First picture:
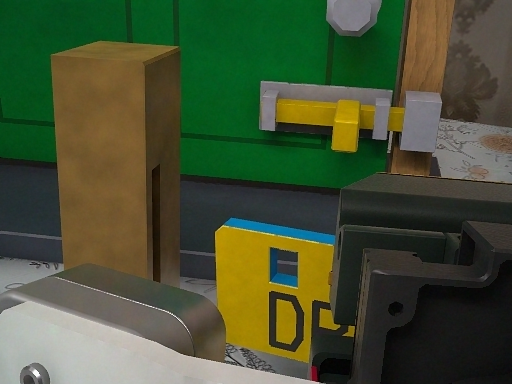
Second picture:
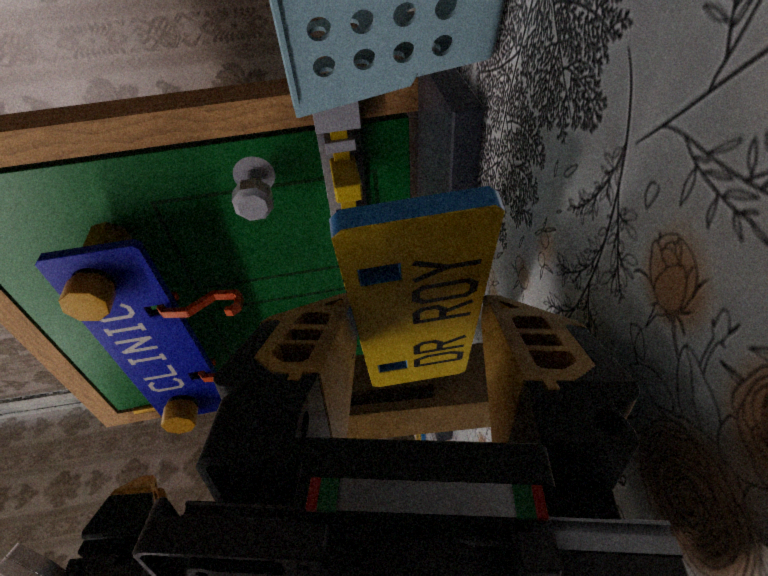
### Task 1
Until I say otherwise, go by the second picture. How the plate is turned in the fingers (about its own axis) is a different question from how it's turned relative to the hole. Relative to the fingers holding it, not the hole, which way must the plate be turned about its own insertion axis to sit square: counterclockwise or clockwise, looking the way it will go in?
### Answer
Clockwise
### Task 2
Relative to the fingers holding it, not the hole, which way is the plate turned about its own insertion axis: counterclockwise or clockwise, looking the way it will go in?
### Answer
Counterclockwise
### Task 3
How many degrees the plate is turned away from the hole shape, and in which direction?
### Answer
3° counterclockwise
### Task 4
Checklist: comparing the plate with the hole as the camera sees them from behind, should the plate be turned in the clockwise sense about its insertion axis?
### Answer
Yes
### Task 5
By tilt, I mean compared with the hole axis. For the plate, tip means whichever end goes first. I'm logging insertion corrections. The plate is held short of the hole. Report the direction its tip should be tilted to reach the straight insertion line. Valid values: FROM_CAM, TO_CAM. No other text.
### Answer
TO_CAM
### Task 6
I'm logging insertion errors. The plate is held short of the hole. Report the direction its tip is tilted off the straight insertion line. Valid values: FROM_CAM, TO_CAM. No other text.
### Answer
FROM_CAM
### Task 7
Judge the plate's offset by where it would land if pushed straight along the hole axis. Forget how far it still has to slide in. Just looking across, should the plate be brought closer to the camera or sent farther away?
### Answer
farther away
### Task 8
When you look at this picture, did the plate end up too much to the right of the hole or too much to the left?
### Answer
right
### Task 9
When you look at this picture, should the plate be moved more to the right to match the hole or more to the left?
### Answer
left
